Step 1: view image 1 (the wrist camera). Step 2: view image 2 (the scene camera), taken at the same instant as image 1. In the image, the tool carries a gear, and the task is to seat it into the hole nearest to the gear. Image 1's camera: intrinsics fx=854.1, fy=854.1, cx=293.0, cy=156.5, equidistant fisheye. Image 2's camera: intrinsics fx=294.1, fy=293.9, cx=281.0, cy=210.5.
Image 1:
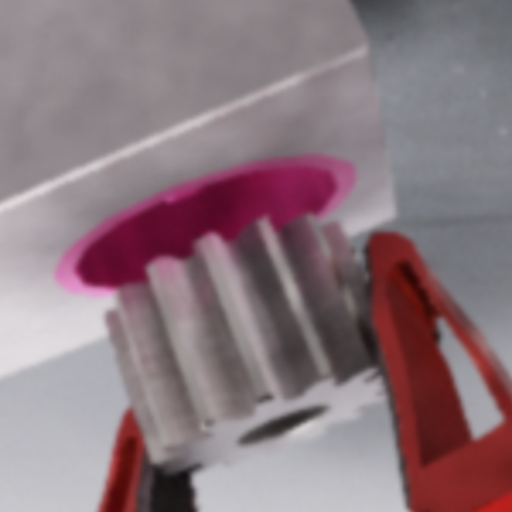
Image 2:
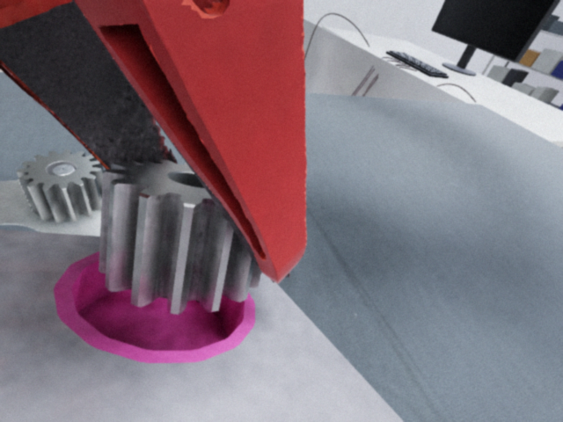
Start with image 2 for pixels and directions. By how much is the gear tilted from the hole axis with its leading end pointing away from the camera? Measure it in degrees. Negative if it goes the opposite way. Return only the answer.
2
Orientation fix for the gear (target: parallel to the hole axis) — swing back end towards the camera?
No
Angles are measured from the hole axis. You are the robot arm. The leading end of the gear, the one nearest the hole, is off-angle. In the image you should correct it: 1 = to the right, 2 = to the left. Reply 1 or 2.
2
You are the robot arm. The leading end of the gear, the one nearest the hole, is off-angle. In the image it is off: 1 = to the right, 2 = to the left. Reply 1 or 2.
1
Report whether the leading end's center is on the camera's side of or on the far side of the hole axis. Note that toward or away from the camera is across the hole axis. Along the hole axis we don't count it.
Far side
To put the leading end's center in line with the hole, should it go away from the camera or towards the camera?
Towards
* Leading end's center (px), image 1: [228, 282]
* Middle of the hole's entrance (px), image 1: [208, 233]
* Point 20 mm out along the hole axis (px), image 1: [251, 347]
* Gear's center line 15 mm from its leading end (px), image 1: [260, 364]
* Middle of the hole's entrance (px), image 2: [168, 290]
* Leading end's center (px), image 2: [186, 266]
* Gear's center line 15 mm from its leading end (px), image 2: [193, 217]
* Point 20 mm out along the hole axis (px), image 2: [187, 227]
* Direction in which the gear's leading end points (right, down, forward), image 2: [-0.22, 0.93, 0.29]
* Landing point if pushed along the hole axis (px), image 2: [179, 290]
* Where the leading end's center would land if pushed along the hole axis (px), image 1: [211, 238]
